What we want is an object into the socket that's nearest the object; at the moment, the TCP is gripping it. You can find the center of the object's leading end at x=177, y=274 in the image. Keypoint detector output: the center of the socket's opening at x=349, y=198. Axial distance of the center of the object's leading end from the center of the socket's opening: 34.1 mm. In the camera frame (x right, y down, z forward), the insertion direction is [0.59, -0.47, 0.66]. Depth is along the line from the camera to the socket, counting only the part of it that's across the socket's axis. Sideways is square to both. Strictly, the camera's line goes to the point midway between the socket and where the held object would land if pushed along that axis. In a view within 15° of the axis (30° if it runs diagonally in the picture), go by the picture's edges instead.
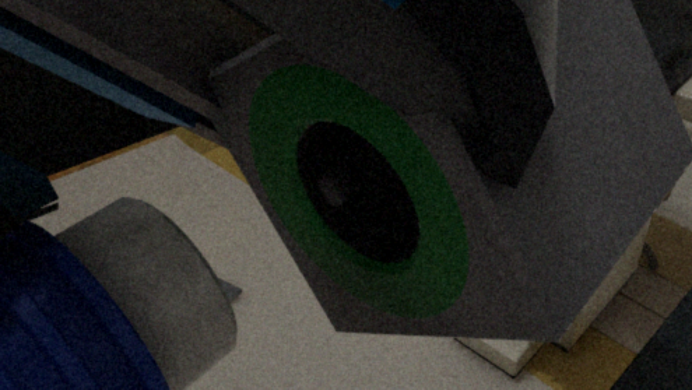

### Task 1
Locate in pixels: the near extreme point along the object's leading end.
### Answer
x=203, y=252
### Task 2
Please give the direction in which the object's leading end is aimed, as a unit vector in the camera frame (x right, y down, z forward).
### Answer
[0.60, -0.46, 0.65]
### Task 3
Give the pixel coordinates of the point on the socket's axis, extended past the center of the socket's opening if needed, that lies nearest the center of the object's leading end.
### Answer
x=211, y=306
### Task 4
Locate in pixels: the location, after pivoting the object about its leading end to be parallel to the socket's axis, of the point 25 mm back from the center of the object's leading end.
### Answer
x=34, y=377
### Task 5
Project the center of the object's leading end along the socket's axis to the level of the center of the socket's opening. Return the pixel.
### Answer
x=319, y=173
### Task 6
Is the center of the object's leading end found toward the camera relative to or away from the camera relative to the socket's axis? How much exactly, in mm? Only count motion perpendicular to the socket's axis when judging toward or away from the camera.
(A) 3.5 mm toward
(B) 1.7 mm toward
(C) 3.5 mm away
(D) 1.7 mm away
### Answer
C
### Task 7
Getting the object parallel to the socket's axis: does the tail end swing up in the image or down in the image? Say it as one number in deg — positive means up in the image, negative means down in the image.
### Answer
-1
